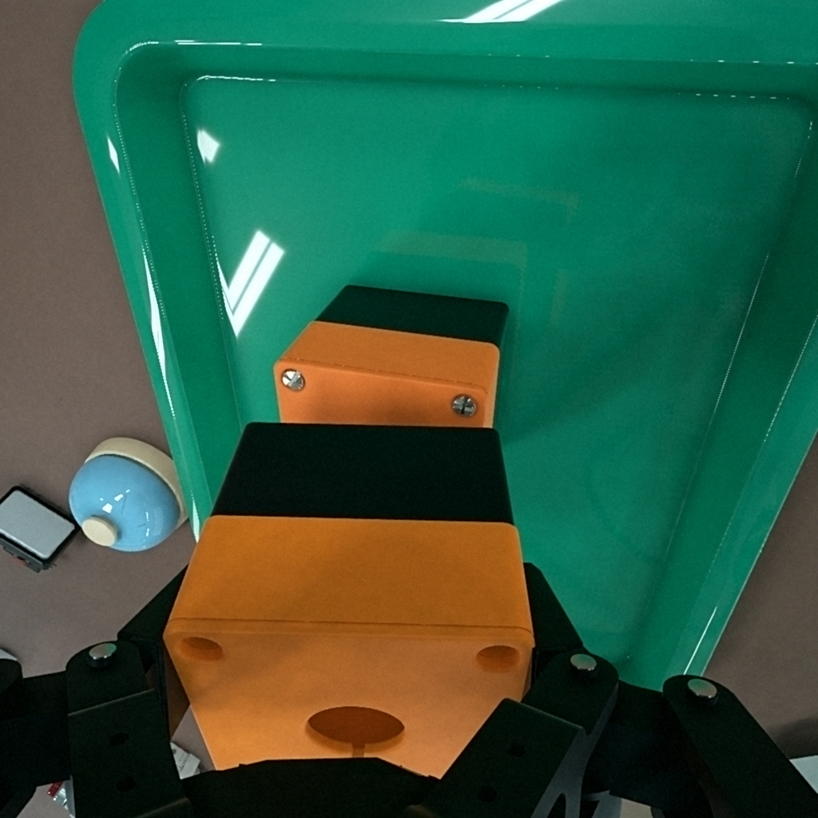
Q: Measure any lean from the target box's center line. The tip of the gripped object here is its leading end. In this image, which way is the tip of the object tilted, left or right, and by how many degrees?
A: Left, 13 degrees

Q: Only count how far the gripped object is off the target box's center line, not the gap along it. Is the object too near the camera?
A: Yes

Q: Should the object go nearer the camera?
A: No

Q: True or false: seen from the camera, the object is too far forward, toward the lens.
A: True

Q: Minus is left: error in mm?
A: 5.4 mm

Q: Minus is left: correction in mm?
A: -5.4 mm

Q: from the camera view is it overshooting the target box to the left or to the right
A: to the right
